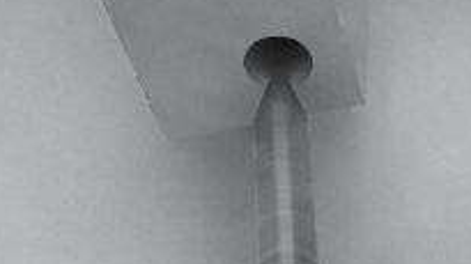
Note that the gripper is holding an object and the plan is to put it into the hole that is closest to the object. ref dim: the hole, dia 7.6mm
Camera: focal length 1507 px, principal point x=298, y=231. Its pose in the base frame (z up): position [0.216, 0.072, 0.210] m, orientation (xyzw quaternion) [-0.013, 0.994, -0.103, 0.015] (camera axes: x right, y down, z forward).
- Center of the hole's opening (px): x=278, y=63
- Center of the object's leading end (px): x=278, y=84
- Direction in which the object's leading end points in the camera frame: [-0.05, -0.78, 0.62]
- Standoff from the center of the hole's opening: 1.7 mm
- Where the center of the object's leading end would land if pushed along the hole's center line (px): x=279, y=74
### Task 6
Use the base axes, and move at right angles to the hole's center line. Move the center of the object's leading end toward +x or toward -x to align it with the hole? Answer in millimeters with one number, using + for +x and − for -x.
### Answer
+0.1
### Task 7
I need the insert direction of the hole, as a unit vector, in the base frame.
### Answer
[0.00, -0.85, -0.52]
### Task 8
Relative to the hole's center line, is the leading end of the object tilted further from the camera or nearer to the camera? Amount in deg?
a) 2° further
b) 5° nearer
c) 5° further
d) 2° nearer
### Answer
b
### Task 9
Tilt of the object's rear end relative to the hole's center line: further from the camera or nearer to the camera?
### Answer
Further
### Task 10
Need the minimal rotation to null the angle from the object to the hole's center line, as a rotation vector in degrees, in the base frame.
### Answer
[5, 3, -4]
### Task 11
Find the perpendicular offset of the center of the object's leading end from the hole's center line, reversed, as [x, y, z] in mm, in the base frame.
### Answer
[0.1, -0.8, 1.4]
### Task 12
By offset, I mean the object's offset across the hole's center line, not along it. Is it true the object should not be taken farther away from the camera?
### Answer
Yes
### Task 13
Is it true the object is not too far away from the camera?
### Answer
No
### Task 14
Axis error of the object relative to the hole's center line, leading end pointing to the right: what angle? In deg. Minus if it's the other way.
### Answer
-5
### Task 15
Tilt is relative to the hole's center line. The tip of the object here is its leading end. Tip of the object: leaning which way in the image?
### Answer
Left
